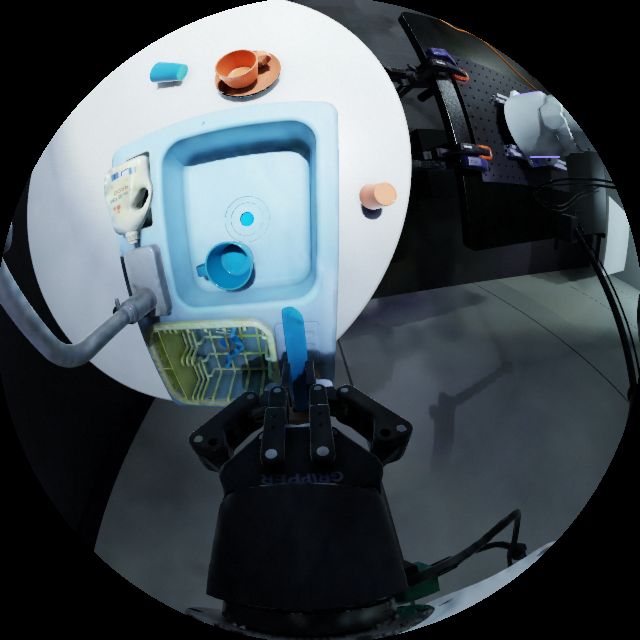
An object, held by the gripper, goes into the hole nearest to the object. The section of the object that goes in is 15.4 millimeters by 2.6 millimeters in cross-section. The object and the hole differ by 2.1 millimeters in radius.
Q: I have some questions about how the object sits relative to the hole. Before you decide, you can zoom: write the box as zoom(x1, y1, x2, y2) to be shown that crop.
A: zoom(240, 350, 340, 450)
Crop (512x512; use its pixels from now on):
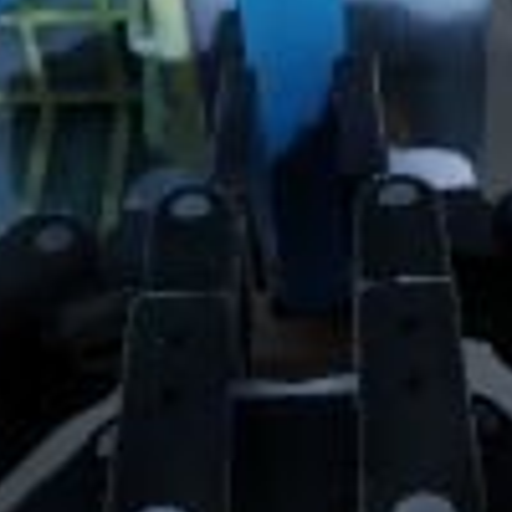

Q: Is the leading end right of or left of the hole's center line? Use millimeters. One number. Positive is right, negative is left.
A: 0.0

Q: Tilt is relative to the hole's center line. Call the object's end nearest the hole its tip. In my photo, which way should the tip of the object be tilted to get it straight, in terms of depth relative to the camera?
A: Away from the camera

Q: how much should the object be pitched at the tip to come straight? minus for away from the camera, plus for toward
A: -9.4°

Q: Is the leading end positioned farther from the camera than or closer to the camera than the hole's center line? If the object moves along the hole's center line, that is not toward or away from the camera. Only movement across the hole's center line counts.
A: closer

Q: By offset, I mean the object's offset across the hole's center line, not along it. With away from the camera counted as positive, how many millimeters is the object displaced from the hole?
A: -4.0 mm

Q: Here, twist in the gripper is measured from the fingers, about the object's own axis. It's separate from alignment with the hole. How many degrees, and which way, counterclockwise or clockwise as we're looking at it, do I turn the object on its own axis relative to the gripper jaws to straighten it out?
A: 18.8 degrees clockwise

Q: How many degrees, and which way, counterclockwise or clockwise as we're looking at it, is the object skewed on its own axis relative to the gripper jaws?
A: 18.8 degrees counterclockwise

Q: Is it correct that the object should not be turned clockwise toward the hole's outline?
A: No

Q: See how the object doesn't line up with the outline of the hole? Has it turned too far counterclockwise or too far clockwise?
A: counterclockwise

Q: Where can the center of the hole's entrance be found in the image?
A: (320, 303)

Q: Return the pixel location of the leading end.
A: (321, 309)

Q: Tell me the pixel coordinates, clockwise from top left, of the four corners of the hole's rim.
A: (270, 294), (368, 286), (370, 312), (270, 319)

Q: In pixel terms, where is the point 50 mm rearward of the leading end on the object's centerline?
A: (292, 87)

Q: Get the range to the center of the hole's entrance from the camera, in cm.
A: 23.0 cm

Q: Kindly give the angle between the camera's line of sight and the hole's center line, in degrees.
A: 40.4°

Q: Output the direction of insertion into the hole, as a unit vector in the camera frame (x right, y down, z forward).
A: [0.05, 0.89, 0.46]

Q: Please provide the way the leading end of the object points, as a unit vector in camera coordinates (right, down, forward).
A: [0.06, 0.95, 0.30]

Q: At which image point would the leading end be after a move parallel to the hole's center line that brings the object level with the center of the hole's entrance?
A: (322, 318)
